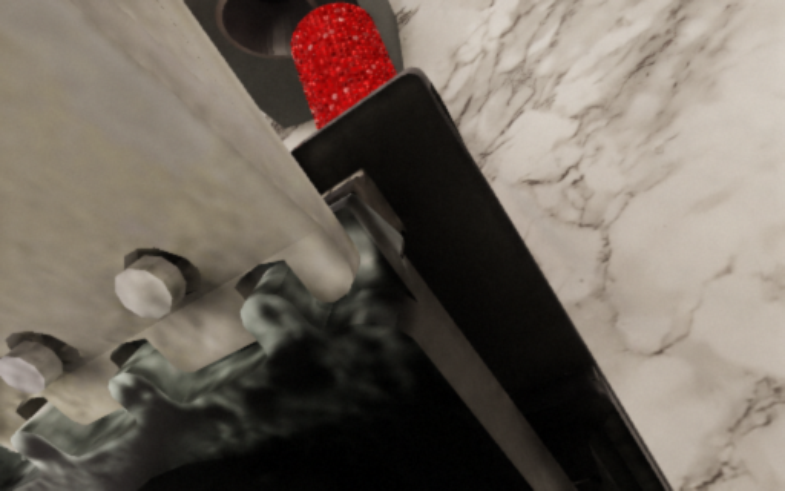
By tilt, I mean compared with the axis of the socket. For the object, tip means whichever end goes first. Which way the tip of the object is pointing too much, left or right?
It points too much to the left.
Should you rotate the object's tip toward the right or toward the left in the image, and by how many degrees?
Toward the right, 12°
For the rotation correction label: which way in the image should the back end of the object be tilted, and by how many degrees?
Left, 12°
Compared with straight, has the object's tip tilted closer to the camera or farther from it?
Farther from the camera.
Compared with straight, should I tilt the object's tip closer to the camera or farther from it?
Closer to the camera.
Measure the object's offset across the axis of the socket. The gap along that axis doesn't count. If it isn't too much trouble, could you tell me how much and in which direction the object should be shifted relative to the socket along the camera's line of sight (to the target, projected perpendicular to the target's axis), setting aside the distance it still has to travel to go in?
5.3 mm away from the camera
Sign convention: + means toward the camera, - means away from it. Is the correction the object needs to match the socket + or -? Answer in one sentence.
The correction is -.
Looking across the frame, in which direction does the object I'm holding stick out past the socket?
To the right.
